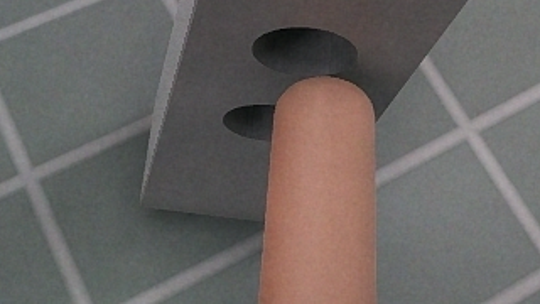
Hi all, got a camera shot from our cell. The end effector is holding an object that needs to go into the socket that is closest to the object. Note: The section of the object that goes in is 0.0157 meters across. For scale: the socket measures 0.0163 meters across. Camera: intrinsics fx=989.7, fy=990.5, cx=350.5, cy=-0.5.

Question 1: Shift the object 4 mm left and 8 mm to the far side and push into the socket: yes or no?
No. That move goes the wrong way. Tilt the object's back end 17 degrees to the far side, pivoting on its leading end. Move the object 4 mm left and 8 mm to the near side. Then guide it straight in.

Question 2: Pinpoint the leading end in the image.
[325, 100]

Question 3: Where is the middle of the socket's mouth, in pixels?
[304, 53]

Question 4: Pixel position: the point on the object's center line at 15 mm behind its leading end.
[322, 176]

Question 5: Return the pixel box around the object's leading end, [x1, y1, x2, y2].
[280, 69, 369, 129]

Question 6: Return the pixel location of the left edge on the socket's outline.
[251, 49]

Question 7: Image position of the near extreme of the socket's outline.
[305, 27]

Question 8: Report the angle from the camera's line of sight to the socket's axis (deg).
63

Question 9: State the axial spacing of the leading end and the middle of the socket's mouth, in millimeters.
4

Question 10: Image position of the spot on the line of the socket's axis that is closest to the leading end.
[303, 77]

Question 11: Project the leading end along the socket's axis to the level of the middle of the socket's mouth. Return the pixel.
[326, 76]
